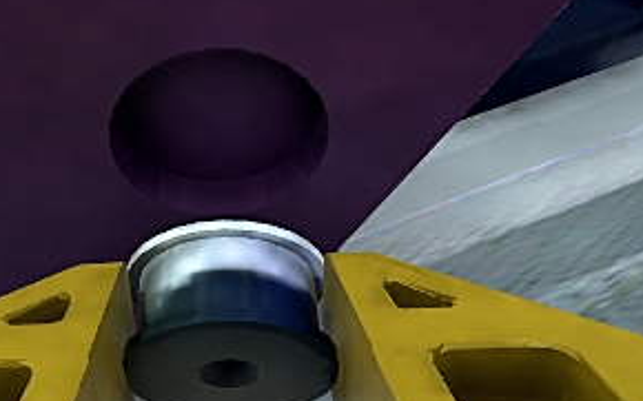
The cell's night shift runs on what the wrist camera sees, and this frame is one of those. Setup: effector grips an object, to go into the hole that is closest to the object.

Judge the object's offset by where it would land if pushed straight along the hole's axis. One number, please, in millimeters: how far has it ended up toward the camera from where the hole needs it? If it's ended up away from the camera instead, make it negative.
-3 mm
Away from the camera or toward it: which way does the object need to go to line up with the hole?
toward
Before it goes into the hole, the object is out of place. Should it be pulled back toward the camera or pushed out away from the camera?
Pulled back
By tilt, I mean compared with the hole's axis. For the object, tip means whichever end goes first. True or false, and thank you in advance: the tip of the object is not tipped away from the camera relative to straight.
True
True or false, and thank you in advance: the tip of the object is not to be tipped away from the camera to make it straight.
False
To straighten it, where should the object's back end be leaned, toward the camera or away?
It should be leaned toward the camera.
